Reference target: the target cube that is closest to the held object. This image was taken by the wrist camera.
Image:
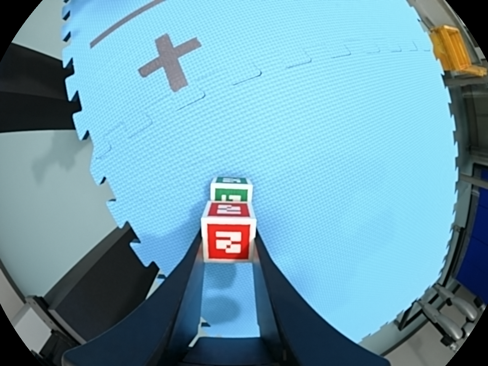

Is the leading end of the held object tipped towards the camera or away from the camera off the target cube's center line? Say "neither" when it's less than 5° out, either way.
neither

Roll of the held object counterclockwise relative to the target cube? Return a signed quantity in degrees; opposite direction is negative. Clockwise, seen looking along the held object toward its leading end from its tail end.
1

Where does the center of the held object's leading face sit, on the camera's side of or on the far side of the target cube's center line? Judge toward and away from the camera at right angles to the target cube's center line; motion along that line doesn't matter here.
Far side

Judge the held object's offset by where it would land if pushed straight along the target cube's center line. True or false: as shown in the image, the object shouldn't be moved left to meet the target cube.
True

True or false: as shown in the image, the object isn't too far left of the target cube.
False

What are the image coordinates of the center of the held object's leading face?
(229, 221)

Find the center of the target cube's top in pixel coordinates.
(230, 204)

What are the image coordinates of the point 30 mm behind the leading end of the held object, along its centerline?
(228, 240)

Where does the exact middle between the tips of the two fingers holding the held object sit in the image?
(227, 227)

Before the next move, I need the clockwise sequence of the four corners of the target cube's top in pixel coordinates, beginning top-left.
(210, 183), (252, 185), (249, 223), (210, 221)

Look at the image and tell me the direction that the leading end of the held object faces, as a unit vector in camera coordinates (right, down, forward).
[-0.06, -0.23, 0.97]

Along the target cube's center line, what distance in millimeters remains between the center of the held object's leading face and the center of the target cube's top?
8.5 mm

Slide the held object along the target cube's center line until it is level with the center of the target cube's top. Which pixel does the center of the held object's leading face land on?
(229, 216)
